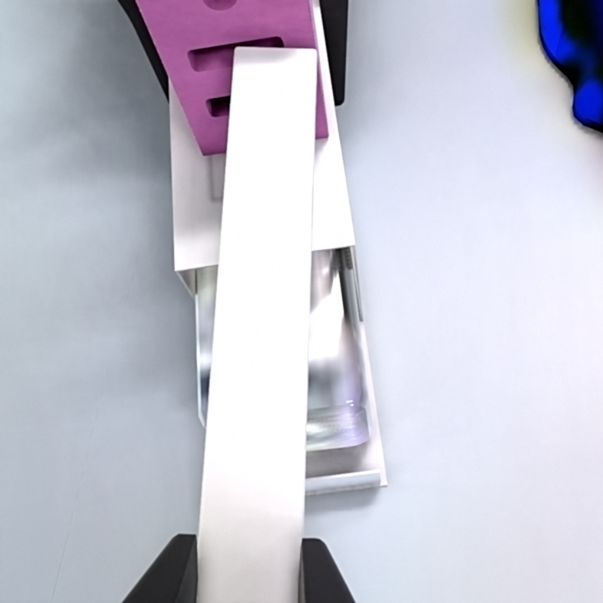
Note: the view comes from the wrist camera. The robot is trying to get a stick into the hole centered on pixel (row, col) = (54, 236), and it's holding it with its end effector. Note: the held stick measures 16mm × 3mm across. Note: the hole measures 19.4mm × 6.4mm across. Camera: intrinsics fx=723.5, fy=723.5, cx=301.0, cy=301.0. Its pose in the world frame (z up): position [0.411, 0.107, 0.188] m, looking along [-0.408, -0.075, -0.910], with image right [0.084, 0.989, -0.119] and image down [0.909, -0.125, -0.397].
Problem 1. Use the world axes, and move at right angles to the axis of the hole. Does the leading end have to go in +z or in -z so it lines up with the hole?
-z
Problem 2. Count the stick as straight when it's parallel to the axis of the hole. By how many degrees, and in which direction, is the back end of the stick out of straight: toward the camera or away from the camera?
5°, away from the camera
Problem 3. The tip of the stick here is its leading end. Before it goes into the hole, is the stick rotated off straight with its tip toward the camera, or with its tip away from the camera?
It's rotated with its tip toward the camera.
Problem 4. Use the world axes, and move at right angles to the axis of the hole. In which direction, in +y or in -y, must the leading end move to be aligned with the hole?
-y
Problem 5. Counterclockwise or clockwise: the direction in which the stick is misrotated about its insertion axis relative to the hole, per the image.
clockwise
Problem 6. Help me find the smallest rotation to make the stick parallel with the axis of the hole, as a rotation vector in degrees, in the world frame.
[0, -4, 7]
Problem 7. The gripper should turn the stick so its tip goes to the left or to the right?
So the tip goes to the left.
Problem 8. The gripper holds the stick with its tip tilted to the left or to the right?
The tip is tilted to the right.
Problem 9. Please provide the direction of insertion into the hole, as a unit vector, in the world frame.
[-1.00, 0.00, 0.00]
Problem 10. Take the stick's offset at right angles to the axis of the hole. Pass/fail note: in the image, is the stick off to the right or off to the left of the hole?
Off to the right
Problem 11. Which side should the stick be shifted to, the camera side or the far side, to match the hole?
The far side, 4 mm.
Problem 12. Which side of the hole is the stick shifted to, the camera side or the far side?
The camera side, 4 mm.
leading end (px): (276, 51)
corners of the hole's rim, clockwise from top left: (185, 50), (281, 35), (286, 58), (193, 72)
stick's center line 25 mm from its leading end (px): (270, 165)
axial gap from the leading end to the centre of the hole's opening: 4 mm
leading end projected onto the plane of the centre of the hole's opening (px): (274, 37)
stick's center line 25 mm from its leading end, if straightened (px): (285, 158)
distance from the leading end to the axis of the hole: 9 mm
